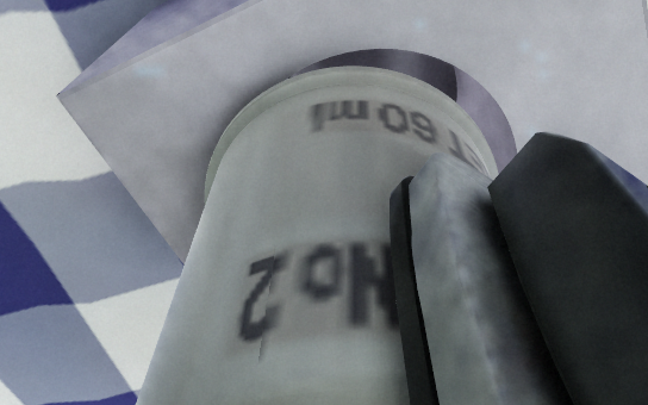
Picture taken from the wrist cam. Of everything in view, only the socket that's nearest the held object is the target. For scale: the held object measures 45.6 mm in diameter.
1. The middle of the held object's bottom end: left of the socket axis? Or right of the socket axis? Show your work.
Leading end at [351, 204], socket at [373, 191]
Gap along the axis ≈ 3.3 mm
Pushed straight in, it lands at [349, 193]
Its miss has a component of 24.3 px left
Scale that way ≈ 6.08 px/mm
Offset = 24.3 / 6.08 = 4.0 mm
Answer: Left
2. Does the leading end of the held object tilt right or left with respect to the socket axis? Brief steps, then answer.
Leading end at [351, 204]
30 mm back along its center line: [354, 350]
If it were straight, that would be at [373, 348]
The difference has a component of 19.7 px left
At about 9.04 px/mm, that's 19.7 / 9.04 = 2.2 mm
Its back end leans asin(2.2 / 30) = 4° that way, so its leading end points right
Answer: Right
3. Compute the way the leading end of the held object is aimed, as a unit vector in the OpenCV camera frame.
[0.02, -0.50, 0.87]
